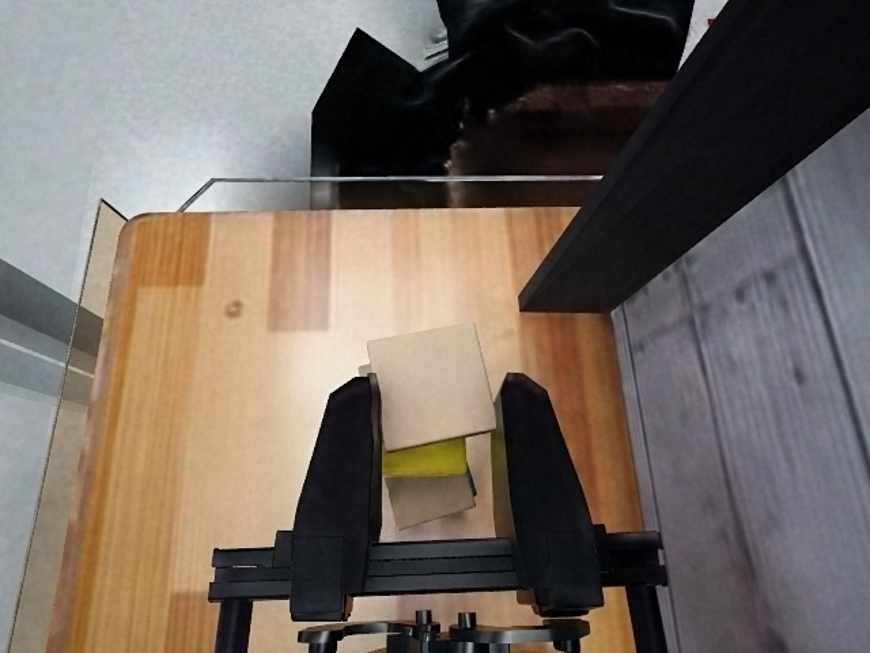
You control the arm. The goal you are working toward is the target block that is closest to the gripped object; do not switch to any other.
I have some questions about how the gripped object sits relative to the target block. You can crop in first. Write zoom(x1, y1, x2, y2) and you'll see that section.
zoom(300, 270, 540, 510)
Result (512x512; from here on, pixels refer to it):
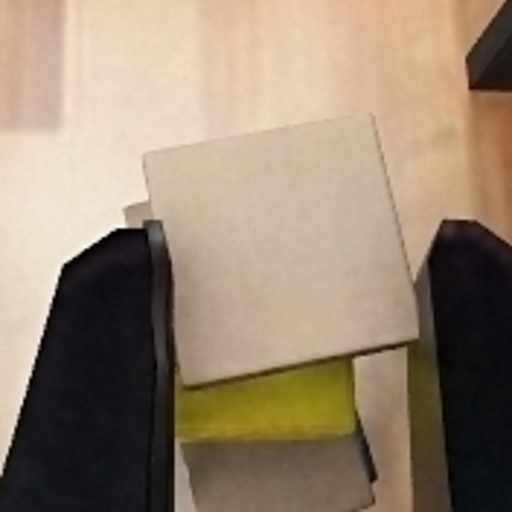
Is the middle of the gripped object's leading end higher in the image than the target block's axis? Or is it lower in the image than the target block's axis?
higher
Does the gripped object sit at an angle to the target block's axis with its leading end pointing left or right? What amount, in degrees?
0°
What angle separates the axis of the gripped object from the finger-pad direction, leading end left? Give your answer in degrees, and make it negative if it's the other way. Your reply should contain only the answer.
0
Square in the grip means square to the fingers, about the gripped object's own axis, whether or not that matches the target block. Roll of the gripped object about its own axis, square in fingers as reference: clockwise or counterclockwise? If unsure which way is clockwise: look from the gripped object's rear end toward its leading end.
counterclockwise
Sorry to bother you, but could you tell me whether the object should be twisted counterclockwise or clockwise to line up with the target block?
Clockwise
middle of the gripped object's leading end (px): (275, 261)
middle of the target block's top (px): (251, 336)
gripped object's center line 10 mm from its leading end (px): (279, 248)
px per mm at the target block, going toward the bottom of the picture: 7.1
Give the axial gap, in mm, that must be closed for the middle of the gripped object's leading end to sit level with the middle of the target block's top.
Can't tell exactly when looking along the axis: probably 8 to 25 mm. A side view would help.
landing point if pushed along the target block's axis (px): (270, 278)
